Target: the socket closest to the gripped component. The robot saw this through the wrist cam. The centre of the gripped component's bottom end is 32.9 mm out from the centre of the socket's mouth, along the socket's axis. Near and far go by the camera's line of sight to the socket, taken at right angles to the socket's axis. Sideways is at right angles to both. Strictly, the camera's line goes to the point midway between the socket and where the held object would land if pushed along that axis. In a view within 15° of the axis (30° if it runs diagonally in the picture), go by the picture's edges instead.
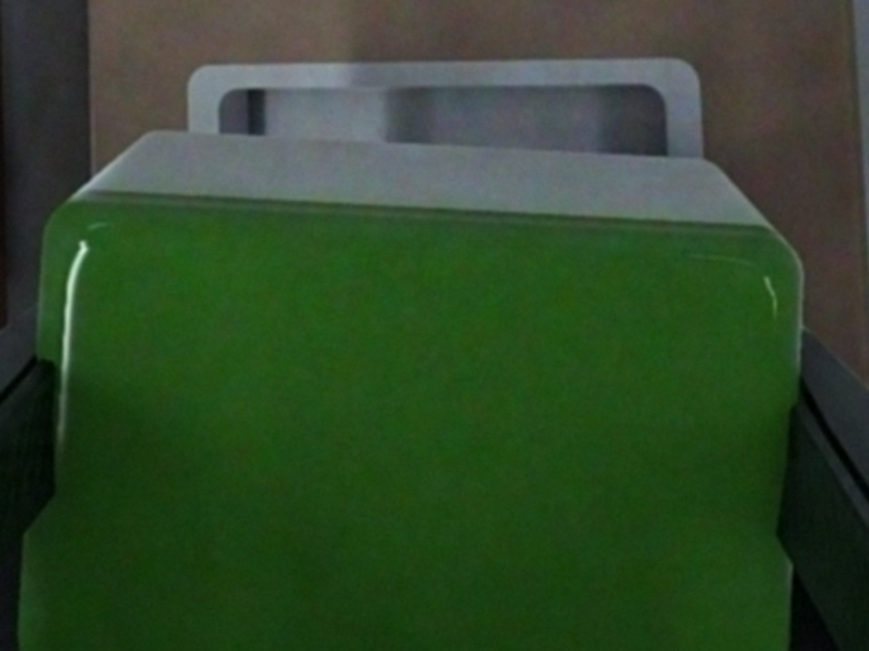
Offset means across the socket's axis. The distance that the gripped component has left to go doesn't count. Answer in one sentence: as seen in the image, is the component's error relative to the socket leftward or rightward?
Its error is rightward.
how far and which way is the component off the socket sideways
3 mm right
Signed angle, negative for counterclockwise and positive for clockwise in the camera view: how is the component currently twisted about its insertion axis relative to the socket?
5°
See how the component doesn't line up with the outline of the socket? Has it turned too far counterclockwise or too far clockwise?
clockwise
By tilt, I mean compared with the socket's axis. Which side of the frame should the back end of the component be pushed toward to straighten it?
Left
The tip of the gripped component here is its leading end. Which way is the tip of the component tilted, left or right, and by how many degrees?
Left, 9 degrees
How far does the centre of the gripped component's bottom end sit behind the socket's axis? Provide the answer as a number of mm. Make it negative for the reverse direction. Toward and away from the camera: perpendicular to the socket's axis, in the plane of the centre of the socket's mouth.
-4
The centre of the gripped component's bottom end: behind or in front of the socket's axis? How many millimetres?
4 mm in front
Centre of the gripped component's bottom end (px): (419, 352)
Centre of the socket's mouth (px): (439, 255)
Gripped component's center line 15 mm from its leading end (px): (414, 432)
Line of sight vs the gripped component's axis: 22°
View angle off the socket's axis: 20°
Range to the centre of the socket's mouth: 14.6 cm
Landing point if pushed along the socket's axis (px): (476, 243)
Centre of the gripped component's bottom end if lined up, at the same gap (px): (371, 366)
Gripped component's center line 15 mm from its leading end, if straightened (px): (379, 427)
